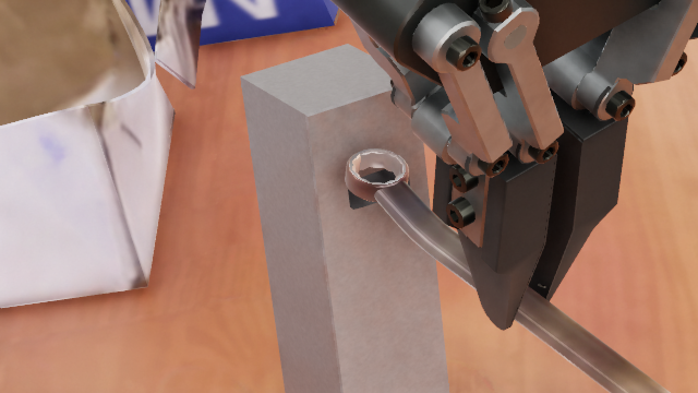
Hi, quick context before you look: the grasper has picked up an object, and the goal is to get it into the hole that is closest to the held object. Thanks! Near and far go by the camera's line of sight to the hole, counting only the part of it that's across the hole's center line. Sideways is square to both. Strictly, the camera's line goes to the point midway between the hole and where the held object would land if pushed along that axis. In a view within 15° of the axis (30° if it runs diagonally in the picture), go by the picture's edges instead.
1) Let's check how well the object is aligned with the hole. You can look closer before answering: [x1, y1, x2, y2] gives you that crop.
[240, 30, 460, 250]
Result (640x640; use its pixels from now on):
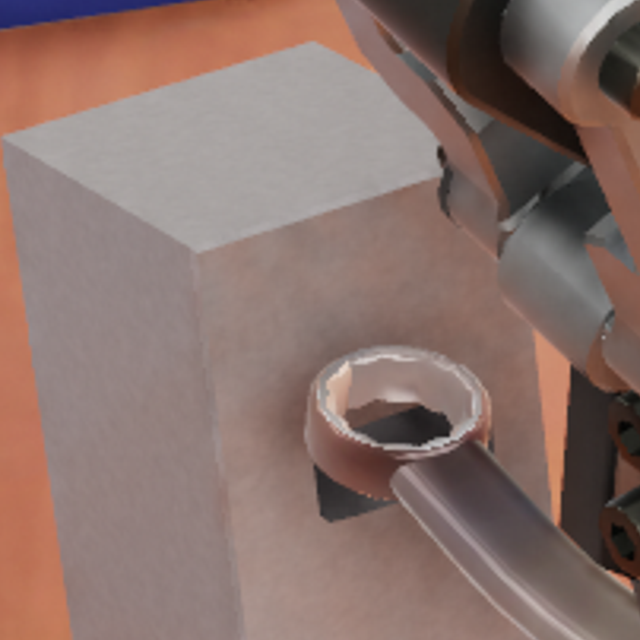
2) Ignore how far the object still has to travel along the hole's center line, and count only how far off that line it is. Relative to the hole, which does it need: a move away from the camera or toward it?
away
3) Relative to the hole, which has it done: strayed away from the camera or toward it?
toward
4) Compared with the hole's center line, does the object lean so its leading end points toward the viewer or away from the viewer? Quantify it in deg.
Toward, 18°
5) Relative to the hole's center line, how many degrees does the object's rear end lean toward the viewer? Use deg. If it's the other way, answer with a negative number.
-18
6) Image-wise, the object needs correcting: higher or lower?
Lower
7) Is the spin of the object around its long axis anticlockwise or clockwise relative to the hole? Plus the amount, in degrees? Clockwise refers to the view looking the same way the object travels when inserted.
Anticlockwise, 1°
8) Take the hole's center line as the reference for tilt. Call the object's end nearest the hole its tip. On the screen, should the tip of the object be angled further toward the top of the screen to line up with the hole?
No
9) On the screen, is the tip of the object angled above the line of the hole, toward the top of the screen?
Yes
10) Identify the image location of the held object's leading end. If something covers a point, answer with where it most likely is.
[339, 375]
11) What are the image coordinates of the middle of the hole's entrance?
[404, 455]
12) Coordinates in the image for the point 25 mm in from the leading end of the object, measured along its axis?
[550, 538]
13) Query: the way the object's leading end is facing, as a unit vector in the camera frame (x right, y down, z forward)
[-0.64, -0.50, 0.59]
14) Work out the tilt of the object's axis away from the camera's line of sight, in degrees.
54°
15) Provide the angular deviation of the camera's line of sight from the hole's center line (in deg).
36°
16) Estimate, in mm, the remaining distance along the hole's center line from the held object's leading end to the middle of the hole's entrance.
2.1 mm
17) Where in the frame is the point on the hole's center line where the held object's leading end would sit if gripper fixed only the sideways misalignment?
[418, 463]
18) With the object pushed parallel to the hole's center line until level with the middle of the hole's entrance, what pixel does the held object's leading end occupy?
[326, 367]
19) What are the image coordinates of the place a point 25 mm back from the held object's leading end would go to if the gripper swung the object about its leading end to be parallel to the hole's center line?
[506, 474]
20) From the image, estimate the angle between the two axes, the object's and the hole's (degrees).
19°
